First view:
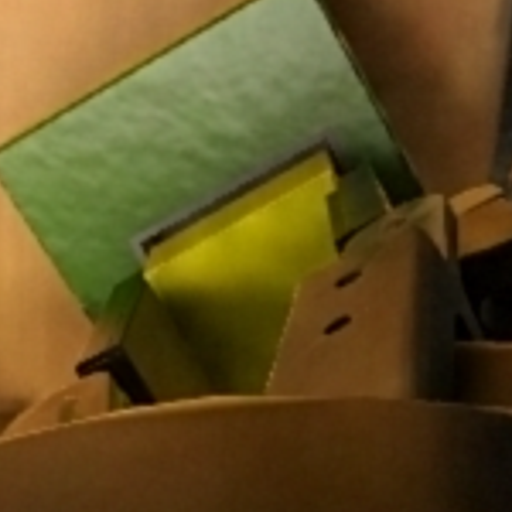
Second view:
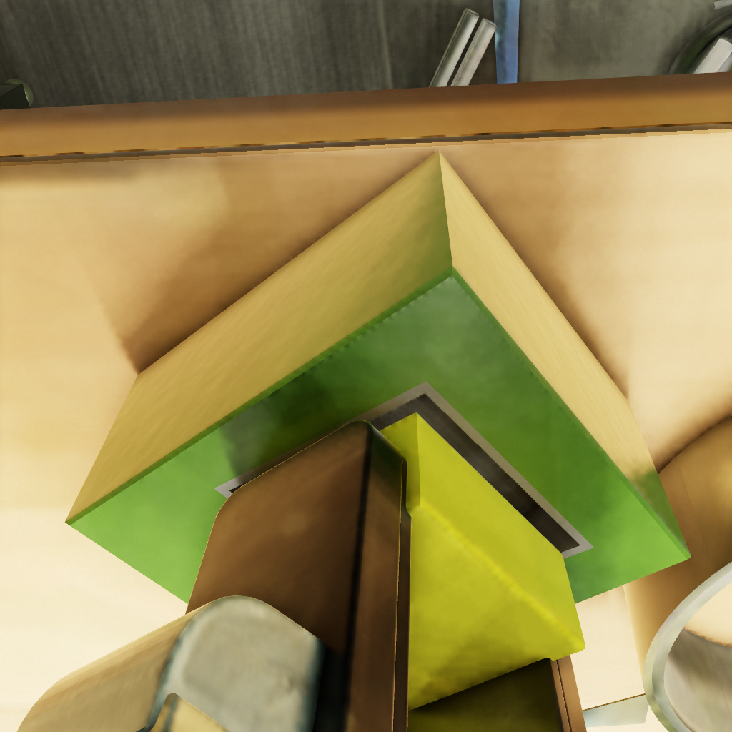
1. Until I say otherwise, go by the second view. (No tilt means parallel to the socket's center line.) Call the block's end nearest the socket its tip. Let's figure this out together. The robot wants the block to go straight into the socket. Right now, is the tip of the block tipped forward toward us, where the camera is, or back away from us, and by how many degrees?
Back away from us, 2 degrees.
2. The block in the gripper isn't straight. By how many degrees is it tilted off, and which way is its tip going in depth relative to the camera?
2°, tip away from the camera
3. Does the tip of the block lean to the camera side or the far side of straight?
It leans to the far side, by 2°.
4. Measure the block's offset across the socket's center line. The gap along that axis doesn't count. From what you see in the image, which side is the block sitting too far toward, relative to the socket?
The left
